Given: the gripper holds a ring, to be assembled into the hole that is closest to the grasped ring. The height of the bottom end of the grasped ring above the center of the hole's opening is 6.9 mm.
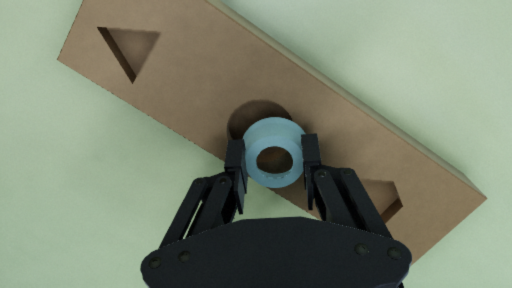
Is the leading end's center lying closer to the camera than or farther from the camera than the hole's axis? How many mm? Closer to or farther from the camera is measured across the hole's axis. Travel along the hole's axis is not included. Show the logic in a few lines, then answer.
Leading end at (275, 148), hole at (260, 132)
Gap along the axis ≈ 6.9 mm
Pushed straight in, it lands at (274, 143)
Its miss has a component of 10.5 px farther from the camera
Scale that way ≈ 1.7 px/mm
Offset = 10.5 / 1.7 = 6.2 mm
Answer: 6.2 mm farther

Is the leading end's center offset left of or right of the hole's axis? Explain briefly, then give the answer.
Leading end at (275, 148), hole at (260, 132)
Gap along the axis ≈ 6.9 mm
Pushed straight in, it lands at (274, 143)
Its miss has a component of 14.9 px right
Scale that way ≈ 1.85 px/mm
Offset = 14.9 / 1.85 = 8.1 mm
Answer: Right

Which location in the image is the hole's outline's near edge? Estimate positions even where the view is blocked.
(261, 99)

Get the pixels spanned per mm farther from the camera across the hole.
1.7

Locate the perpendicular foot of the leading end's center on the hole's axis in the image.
(260, 137)
